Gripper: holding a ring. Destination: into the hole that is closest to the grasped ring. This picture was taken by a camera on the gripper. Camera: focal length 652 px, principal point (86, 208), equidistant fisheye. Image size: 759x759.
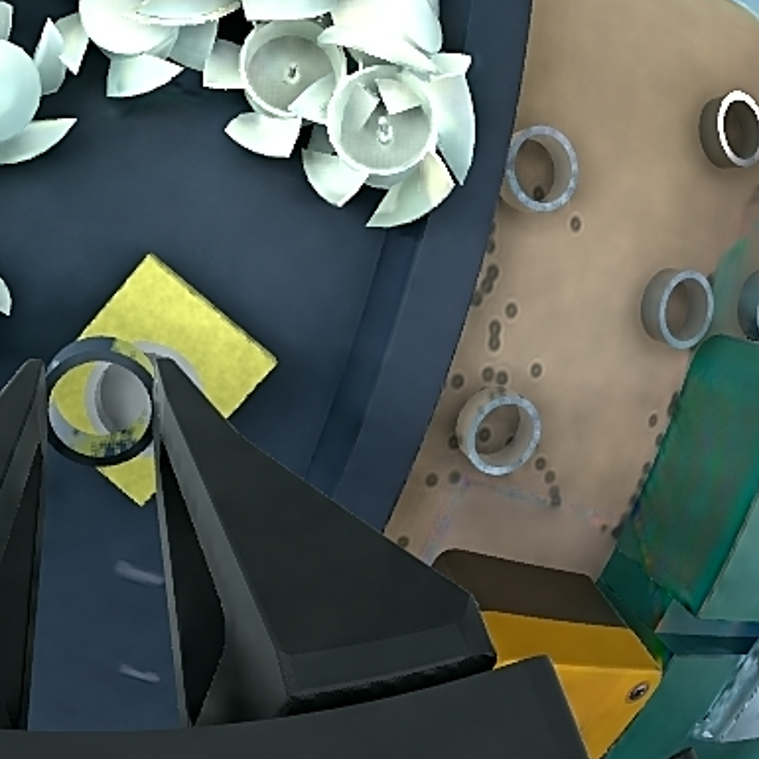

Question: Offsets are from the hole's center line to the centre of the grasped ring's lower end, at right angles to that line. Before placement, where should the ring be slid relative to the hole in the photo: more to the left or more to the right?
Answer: It should be slid more to the right.
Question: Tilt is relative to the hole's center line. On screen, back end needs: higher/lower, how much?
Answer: Higher, 4.2°
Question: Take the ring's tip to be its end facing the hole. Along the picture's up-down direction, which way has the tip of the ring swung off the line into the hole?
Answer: Upward
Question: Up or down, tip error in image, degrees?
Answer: Up 4.2°
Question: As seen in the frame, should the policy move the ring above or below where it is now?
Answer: Below
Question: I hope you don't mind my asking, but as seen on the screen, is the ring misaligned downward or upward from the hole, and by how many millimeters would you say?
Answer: Upward, 10.3 mm
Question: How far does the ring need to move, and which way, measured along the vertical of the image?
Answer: 10.3 mm toward the bottom
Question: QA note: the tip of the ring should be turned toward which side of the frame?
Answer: Right
